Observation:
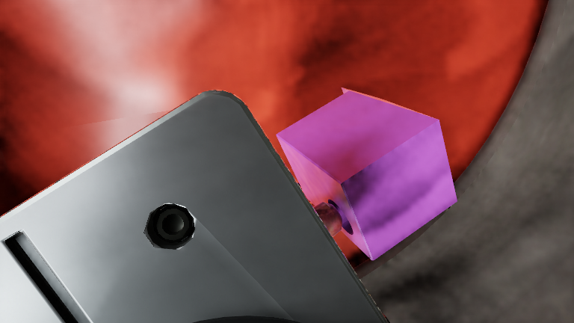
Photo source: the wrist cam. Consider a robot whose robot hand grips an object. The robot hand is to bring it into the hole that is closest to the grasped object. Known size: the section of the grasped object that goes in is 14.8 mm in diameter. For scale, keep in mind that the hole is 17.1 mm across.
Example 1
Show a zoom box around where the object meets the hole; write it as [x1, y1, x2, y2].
[290, 160, 390, 260]
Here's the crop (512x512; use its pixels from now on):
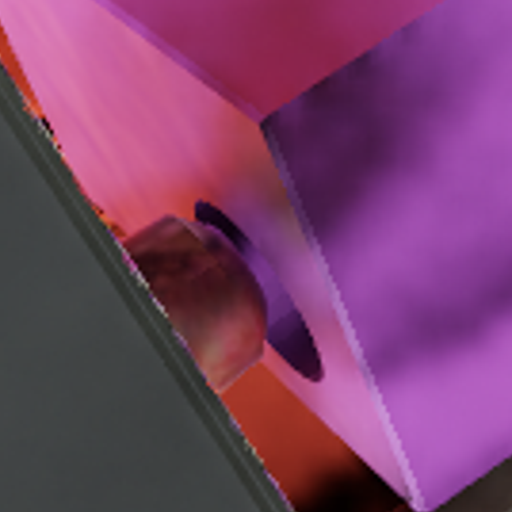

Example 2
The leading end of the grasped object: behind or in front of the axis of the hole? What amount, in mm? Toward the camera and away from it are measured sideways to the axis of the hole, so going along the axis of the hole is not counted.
in front, 2.1 mm
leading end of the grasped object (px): (244, 265)
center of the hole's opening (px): (257, 291)
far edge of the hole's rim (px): (238, 302)
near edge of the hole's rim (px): (278, 278)
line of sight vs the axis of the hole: 77°
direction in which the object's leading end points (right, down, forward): [0.84, -0.52, 0.16]
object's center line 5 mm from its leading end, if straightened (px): (192, 299)
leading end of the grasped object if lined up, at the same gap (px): (255, 292)
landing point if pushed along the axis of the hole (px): (246, 264)
